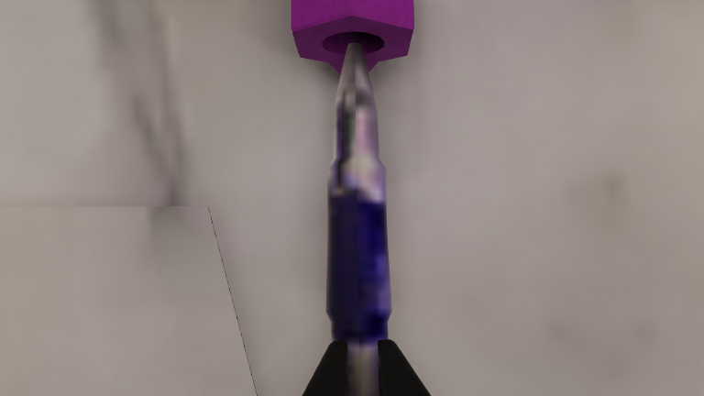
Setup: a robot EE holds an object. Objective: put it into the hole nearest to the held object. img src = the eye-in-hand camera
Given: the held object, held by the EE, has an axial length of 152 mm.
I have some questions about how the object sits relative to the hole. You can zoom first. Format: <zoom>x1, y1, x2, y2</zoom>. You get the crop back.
<zoom>230, 0, 480, 250</zoom>
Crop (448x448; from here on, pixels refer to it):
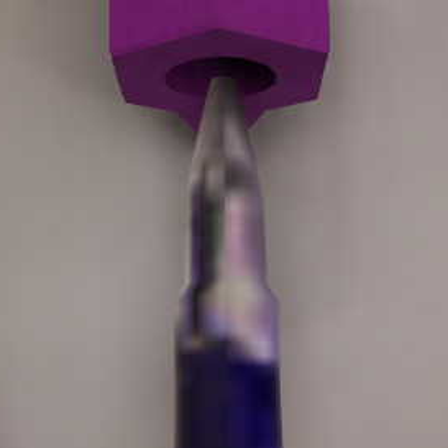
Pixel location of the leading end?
(222, 79)
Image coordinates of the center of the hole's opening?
(220, 79)
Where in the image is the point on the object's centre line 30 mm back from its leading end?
(228, 336)
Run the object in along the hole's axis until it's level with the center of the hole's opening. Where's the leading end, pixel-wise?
(222, 73)
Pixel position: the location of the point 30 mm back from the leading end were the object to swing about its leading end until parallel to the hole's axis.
(226, 335)
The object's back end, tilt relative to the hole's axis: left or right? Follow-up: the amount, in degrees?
right, 1 deg
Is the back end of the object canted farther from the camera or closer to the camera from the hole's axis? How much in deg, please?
farther, 1 deg
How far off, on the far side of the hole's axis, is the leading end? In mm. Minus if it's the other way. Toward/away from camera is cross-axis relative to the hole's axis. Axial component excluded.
-1.7
